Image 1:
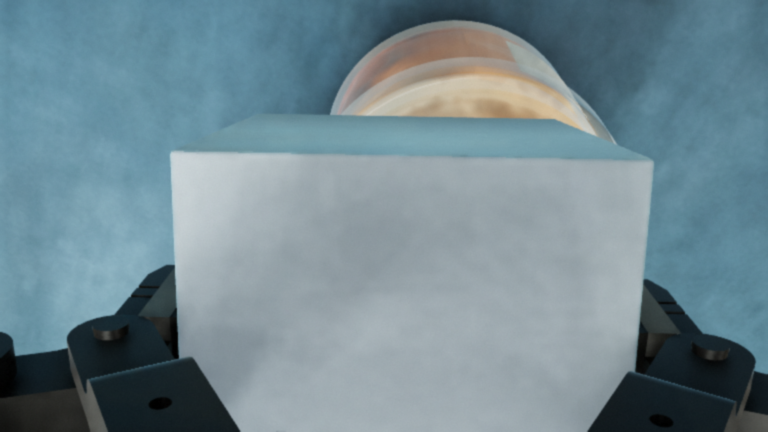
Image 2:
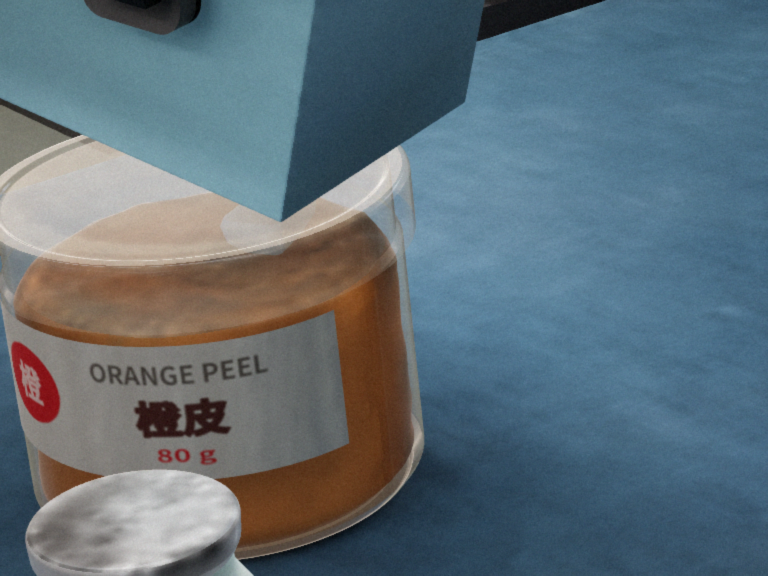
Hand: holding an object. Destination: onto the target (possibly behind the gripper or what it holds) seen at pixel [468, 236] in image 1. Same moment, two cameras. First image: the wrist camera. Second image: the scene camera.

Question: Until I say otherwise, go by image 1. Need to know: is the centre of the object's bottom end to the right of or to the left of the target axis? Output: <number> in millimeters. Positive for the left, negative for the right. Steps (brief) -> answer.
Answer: Leading end at [402, 260], target at [468, 236]
Gap along the axis ≈ 11.5 mm
Pushed straight on, it lands at [402, 236]
Its miss has a component of 65.7 px to the left
Scale that way ≈ 3.92 px/mm
Offset = 65.7 / 3.92 = 16.8 mm
So: 16.8
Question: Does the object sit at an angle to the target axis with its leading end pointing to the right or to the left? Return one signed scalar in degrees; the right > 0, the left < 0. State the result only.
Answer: -1
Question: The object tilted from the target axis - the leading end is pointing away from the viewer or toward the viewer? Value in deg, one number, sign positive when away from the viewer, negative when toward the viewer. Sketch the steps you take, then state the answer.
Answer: Leading end at [402, 260]
50 mm back along its center line: [404, 334]
If it were straight, that would be at [407, 403]
The difference has a component of 60.8 px toward the viewer
At about 4.34 px/mm, that's 60.8 / 4.34 = 14.0 mm
Its back end leans asin(14.0 / 50) = 16° that way, so its leading end points away from the viewer
So: 16
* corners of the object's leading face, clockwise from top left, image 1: [256, 113], [556, 118], [538, 396], [261, 390]
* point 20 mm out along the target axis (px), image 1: [476, 278]
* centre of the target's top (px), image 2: [191, 181]
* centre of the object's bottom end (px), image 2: [230, 97]
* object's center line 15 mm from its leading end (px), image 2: [239, 29]
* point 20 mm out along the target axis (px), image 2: [178, 84]
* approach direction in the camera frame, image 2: [0.10, 0.91, 0.39]
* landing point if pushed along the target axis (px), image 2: [237, 151]
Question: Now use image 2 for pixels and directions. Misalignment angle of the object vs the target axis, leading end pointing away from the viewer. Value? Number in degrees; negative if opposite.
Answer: 9
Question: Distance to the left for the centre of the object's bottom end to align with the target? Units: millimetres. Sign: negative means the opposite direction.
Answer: 9.7
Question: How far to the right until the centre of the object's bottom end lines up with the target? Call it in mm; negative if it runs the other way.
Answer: -9.7
